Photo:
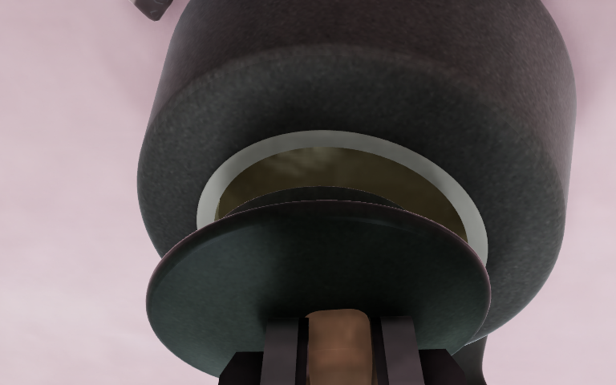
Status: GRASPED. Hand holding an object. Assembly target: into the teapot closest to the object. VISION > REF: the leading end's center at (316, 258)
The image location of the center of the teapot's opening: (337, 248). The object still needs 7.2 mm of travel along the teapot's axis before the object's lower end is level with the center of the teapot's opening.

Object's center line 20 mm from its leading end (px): (320, 354)
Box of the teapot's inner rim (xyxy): [215, 148, 467, 328]
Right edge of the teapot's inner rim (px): (464, 274)
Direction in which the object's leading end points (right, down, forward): [-0.02, -0.76, 0.65]
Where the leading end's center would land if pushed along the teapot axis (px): (322, 231)

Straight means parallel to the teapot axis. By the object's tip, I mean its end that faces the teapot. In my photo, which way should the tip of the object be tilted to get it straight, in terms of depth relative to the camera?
Away from the camera

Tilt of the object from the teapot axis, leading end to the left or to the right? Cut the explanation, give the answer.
Left

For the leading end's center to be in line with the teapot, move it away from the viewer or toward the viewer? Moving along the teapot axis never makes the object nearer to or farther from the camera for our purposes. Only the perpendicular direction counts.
Away

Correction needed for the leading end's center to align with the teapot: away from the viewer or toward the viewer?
Away
